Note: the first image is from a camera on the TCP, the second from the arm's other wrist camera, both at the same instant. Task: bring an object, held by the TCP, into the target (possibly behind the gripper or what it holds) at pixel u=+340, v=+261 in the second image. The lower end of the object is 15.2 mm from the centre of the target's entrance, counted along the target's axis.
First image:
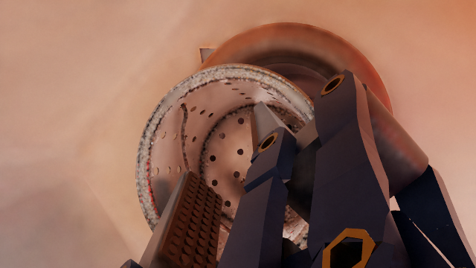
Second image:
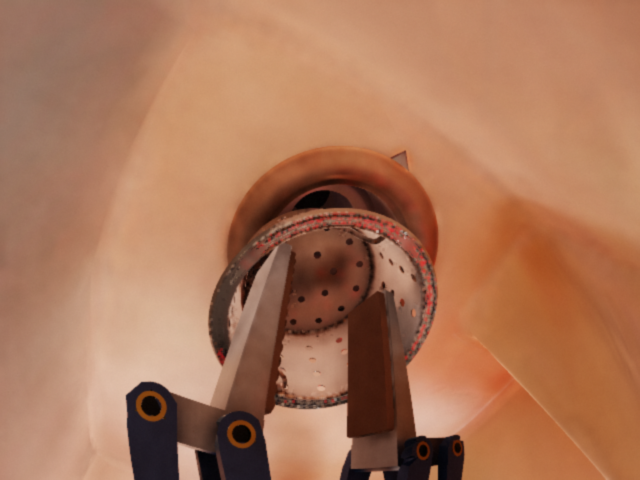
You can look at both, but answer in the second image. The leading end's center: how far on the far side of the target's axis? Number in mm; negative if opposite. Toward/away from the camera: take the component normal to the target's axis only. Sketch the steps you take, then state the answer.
The second image: leading end at [308, 277], target at [340, 261]
The first image: leading end at [257, 166], target at [275, 132]
Let g be the gap along the axis, d the offset away from the second image's camera, and s the offset to the right in the second image
s ≈ -16.4 mm
In the second image it looks 1.0 mm out along the axis: 0.47 g + 0.88 d + 0.11 s = 1.0
In the first image it looks 12.1 mm out along the axis: 0.21 g - 0.94 d - 0.25 s = 12.1
Solving: g = 15.4 mm, d = -5.1 mm
Answer: -5.1
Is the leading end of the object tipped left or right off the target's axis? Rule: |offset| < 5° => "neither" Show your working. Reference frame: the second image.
Leading end at [308, 277]
30 mm back along its center line: [325, 311]
If it were straight, that would be at [316, 317]
The difference has a component of 9.9 px right
At about 2.79 px/mm, that's 9.9 / 2.79 = 3.5 mm
Its tail end leans asin(3.5 / 30) = 7° that way, so its leading end points left
Answer: left
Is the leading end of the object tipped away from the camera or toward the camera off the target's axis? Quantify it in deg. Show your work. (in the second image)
If it were straight, the object would be seen about 29° from end-on
It's seen about 27° from end-on
Its tail end leans 29 - 27 = 2° toward the camera, so its leading end points away from the camera
Answer: away, 2°
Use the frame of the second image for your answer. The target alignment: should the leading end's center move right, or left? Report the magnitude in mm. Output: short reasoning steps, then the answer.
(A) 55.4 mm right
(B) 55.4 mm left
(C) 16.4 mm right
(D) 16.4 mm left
Leading end at [308, 277], target at [340, 261]
Gap along the axis ≈ 15.2 mm
Pushed straight in, it lands at [306, 262]
Its miss has a component of 32.7 px left
Scale that way ≈ 2.0 px/mm
Offset = 32.7 / 2.0 = 16.4 mm
Answer: C
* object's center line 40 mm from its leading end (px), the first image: [226, 170]
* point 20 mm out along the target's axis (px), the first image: [266, 134]
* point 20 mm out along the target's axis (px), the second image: [348, 280]
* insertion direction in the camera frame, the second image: [-0.13, -0.36, 0.92]
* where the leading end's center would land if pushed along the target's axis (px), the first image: [265, 162]
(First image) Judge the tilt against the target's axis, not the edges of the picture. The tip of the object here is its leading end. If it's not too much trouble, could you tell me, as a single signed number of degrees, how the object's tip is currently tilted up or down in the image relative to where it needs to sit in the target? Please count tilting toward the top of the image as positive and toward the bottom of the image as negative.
-7°
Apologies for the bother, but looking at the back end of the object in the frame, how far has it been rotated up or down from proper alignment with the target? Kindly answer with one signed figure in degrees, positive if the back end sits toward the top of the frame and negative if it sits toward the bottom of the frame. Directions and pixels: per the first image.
+7°
